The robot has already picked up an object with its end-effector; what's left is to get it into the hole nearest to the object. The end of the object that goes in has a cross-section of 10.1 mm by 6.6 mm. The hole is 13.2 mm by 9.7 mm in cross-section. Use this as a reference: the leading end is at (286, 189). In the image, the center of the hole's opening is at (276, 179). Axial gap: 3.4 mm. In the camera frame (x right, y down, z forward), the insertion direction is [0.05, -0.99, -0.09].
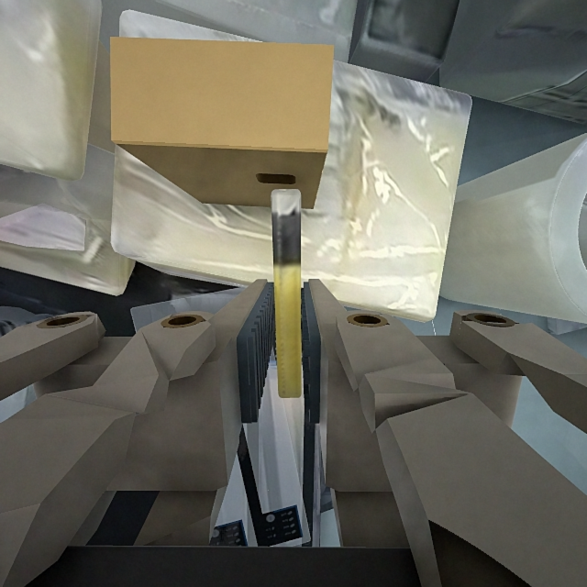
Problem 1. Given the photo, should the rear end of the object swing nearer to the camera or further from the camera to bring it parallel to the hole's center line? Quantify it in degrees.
nearer, 13°
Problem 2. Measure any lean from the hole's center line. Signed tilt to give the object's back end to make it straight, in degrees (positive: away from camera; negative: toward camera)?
-13°
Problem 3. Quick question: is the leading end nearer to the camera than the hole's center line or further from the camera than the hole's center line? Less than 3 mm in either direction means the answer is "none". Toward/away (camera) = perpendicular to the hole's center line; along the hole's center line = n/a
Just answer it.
none
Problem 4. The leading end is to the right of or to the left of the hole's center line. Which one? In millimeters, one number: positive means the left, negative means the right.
-3
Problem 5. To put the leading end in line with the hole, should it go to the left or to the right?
left
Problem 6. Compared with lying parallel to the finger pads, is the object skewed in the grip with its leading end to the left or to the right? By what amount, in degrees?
0°
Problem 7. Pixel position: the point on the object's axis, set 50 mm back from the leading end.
(288, 324)
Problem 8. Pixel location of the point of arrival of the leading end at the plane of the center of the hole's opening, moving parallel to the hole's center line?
(286, 178)
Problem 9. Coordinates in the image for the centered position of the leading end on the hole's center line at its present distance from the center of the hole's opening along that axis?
(275, 189)
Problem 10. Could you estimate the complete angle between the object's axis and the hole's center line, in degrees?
14°
